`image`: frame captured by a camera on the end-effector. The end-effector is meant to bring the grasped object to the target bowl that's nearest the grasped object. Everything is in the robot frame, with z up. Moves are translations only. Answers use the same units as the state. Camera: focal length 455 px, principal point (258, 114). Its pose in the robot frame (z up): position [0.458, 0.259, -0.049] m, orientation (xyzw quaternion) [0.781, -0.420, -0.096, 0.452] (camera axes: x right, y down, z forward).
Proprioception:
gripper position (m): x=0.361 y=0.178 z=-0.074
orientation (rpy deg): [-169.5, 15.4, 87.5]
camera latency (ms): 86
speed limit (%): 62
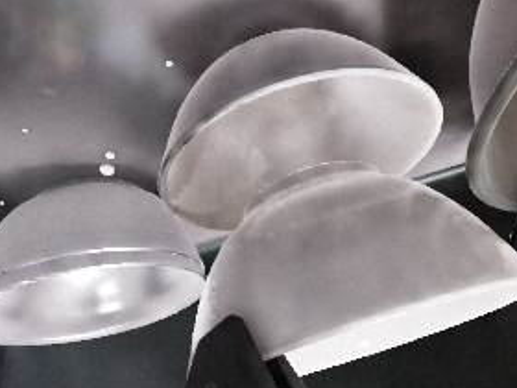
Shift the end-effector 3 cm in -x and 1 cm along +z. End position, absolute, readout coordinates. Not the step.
x=0.331 y=0.178 z=-0.064

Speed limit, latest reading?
62%
